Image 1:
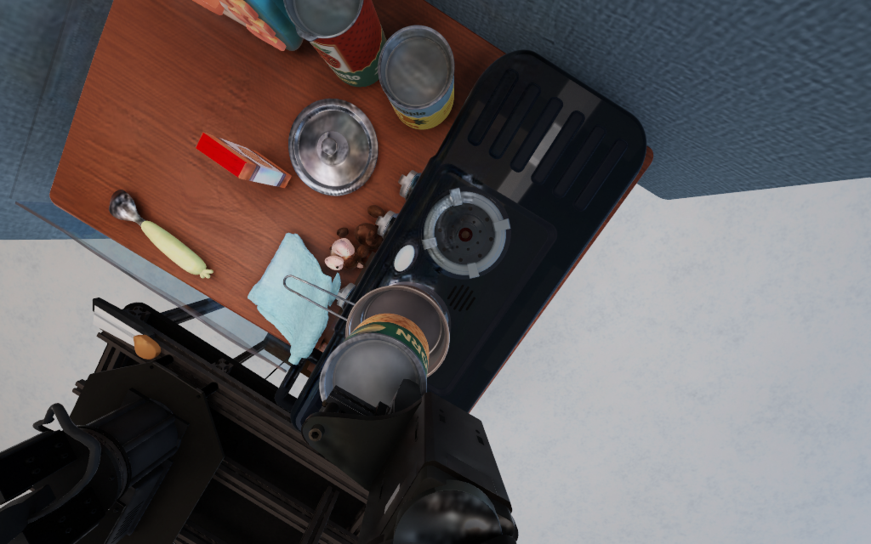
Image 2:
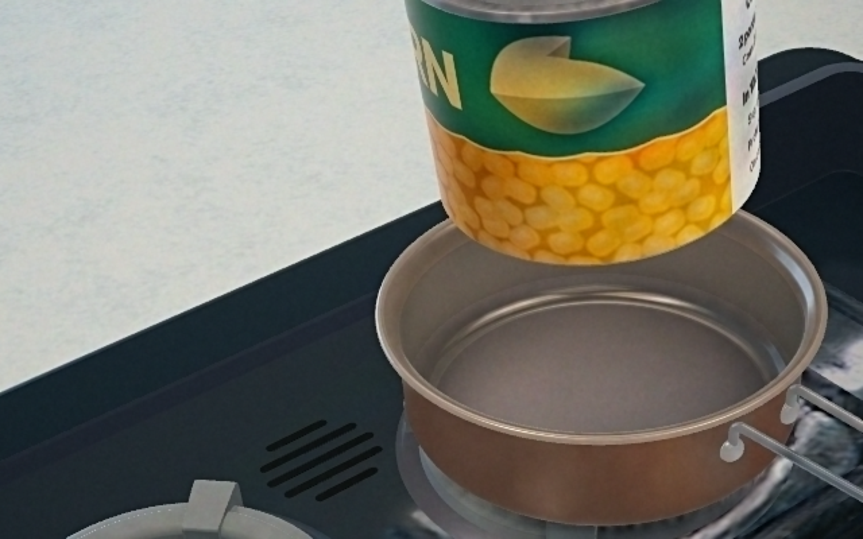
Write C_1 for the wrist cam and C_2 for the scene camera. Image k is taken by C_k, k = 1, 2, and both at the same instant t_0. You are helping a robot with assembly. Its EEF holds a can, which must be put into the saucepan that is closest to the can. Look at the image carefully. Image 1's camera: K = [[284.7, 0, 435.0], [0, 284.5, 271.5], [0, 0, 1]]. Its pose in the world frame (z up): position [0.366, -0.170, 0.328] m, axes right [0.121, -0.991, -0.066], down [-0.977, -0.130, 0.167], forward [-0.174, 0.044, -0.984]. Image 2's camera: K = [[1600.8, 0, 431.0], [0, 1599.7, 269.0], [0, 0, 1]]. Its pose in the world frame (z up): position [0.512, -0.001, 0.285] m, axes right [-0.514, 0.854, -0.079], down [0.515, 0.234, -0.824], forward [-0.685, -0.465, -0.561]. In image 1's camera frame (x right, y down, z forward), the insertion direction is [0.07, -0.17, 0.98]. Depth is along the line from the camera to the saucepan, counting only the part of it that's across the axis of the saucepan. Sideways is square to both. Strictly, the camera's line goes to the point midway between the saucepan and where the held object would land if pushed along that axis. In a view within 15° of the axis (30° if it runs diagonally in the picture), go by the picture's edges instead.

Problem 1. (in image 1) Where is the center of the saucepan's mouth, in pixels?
[396, 337]

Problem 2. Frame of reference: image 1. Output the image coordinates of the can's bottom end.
[388, 352]

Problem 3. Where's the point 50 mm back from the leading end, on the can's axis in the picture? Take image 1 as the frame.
[374, 382]

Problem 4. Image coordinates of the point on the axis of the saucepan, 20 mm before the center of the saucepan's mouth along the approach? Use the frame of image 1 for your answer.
[392, 346]

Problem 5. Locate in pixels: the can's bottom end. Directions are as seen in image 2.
[598, 171]

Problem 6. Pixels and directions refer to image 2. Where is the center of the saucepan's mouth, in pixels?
[599, 296]

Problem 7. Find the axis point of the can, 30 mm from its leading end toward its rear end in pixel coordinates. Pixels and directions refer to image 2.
[584, 44]

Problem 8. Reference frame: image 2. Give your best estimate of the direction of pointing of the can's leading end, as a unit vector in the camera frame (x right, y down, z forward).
[0.15, 0.79, 0.59]

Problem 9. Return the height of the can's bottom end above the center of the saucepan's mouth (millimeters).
31.9 mm

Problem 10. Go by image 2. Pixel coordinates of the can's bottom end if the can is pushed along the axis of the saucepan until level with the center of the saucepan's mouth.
[601, 296]

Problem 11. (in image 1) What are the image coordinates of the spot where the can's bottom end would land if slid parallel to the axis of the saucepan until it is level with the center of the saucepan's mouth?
[396, 337]

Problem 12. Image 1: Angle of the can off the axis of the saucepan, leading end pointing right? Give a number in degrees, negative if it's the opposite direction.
-1

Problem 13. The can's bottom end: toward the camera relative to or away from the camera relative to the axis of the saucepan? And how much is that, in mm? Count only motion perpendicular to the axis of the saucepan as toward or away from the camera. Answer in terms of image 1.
Away, 0.3 mm

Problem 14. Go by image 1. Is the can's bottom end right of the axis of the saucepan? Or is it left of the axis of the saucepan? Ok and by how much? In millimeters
Left, 0.3 mm

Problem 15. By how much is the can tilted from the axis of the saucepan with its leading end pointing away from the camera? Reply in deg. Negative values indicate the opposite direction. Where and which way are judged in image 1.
5

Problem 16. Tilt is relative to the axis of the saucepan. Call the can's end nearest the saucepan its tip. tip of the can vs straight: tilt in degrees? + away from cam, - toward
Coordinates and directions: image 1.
+5°

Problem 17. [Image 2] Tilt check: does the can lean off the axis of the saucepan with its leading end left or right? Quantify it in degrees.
Right, 4°

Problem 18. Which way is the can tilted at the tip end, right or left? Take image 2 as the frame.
Right
